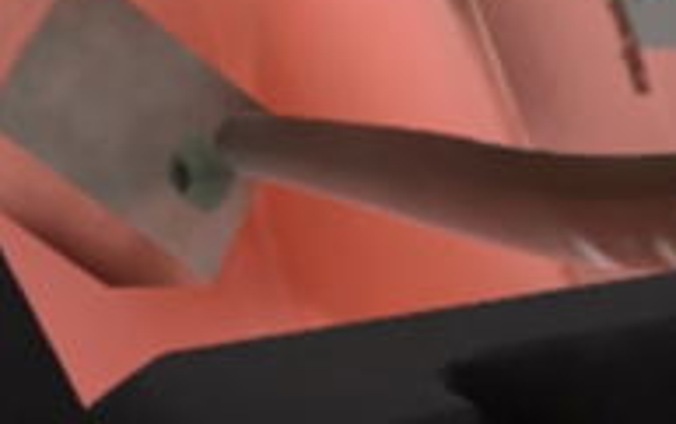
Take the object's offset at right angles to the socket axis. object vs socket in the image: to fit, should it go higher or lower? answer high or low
low
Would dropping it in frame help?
Yes
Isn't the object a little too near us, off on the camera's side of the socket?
No
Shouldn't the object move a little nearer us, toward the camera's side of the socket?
Yes
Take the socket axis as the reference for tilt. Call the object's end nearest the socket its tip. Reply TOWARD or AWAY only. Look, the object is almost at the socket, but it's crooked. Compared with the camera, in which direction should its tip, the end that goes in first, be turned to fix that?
TOWARD
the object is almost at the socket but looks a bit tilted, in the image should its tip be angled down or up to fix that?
its tip should be angled down.
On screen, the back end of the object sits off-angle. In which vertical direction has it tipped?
Down
